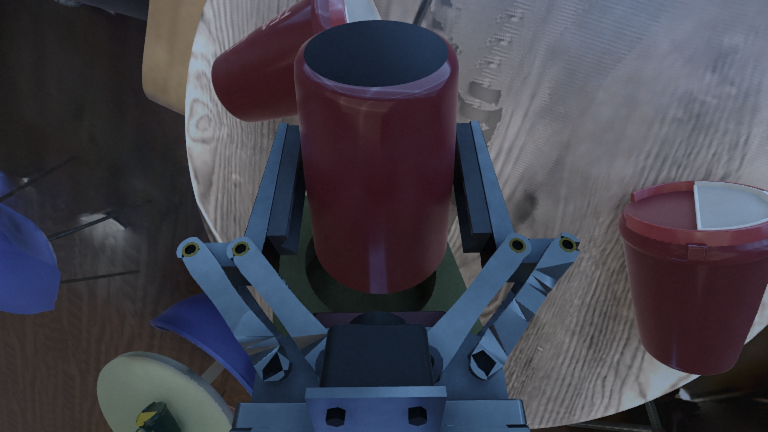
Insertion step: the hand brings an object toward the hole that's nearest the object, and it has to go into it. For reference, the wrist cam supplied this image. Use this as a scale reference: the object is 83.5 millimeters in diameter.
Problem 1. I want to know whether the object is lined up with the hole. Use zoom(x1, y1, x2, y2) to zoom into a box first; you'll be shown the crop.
zoom(170, 0, 590, 420)
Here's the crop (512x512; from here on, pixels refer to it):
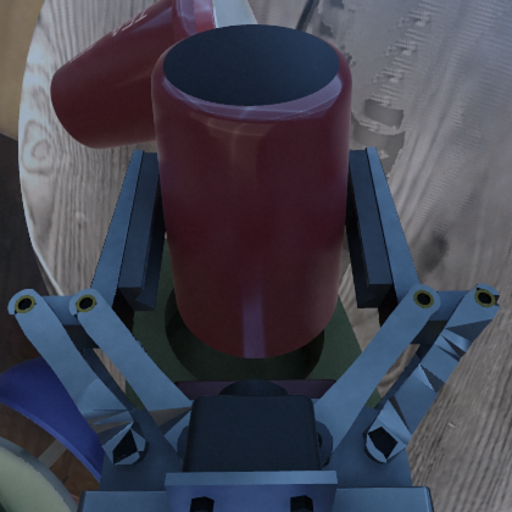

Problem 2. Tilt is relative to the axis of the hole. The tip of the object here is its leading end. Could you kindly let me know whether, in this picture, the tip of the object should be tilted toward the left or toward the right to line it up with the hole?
The tip should be tilted toward the left.

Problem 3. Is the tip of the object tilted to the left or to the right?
The tip is tilted to the right.

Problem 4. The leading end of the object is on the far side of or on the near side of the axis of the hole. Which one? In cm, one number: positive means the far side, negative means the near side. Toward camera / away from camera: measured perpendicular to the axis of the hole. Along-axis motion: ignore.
0.78

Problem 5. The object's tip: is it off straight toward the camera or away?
Away, by 5.9°.

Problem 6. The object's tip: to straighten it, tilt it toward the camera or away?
Toward, by 5.9°.
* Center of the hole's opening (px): (247, 318)
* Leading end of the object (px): (256, 283)
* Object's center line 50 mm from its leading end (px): (255, 213)
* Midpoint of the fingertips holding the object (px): (255, 147)
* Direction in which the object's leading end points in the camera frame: [0.01, 0.63, 0.78]
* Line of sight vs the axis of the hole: 34.7 degrees
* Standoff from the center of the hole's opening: 2.14 cm
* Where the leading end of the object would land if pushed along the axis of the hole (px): (248, 306)
